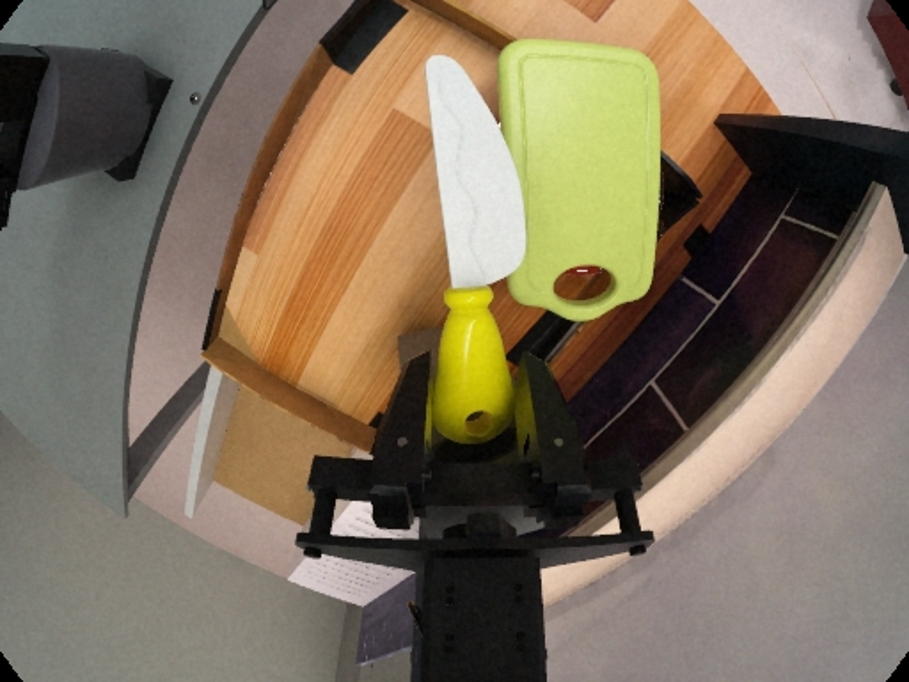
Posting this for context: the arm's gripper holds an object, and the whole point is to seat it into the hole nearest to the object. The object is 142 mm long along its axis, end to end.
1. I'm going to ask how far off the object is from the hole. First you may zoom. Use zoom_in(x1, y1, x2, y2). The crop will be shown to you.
zoom_in(220, 80, 700, 560)
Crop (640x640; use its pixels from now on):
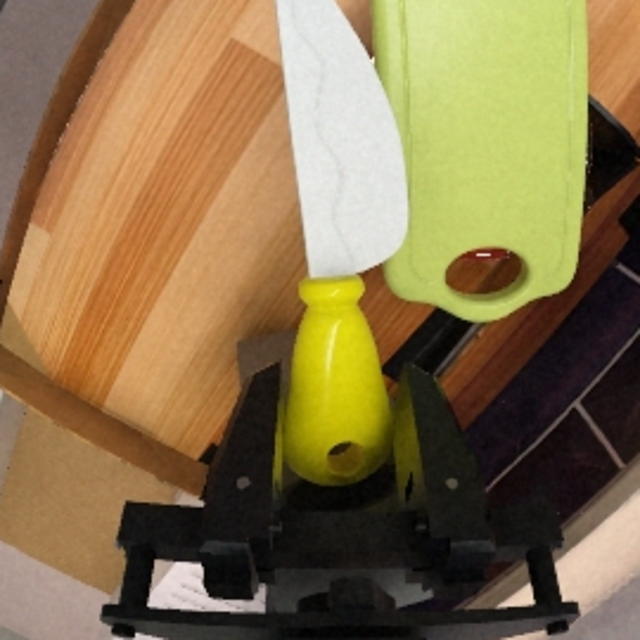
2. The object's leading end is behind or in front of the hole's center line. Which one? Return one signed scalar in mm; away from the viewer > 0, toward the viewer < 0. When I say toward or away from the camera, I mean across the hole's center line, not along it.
2
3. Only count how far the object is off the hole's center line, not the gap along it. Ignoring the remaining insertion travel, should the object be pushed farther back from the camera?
No.
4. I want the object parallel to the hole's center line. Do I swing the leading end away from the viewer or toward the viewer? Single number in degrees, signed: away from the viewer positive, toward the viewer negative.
11
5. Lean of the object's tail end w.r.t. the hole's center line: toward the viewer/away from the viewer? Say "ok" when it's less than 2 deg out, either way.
Away
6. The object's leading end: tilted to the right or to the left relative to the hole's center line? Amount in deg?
Left, 6 deg
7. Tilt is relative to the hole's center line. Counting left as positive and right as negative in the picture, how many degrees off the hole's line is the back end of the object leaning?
-6°
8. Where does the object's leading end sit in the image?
(340, 481)
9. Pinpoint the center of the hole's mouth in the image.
(340, 489)
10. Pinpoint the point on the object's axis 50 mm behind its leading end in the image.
(334, 313)
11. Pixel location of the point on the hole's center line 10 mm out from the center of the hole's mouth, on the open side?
(336, 464)
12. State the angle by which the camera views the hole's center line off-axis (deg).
46 deg
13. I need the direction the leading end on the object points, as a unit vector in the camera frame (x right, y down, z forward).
[0.05, 0.96, 0.28]
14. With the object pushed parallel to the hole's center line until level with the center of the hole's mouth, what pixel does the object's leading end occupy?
(341, 485)
